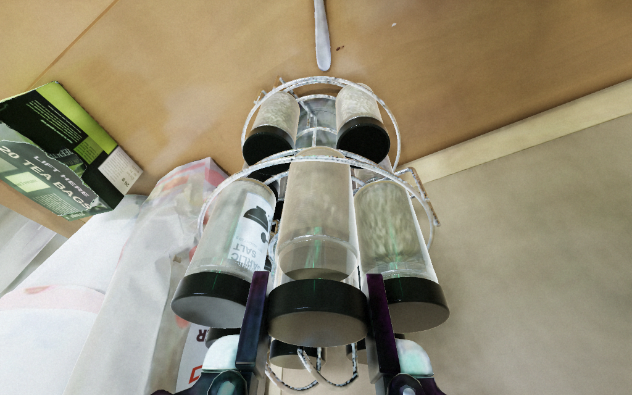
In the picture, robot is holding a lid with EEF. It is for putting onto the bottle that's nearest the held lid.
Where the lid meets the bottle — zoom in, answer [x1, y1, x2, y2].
[240, 190, 410, 360]
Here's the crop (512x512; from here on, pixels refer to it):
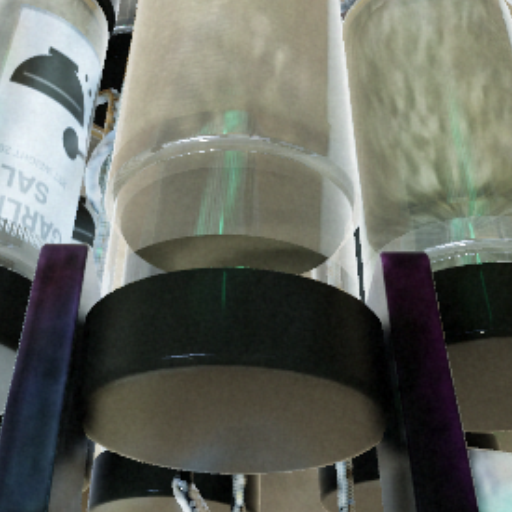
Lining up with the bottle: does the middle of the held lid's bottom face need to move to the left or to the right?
left
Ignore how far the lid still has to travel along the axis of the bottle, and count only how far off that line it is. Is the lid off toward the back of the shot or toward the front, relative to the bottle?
Toward the back
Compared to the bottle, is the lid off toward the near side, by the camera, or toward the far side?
Toward the far side, 2.2 mm.
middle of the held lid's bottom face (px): [233, 339]
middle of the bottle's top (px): [232, 232]
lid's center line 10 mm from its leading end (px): [231, 409]
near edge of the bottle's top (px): [233, 165]
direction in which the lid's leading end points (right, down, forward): [0.03, -0.70, 0.71]
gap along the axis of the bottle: 16.8 mm
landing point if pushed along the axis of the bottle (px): [235, 239]
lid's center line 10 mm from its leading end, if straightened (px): [231, 409]
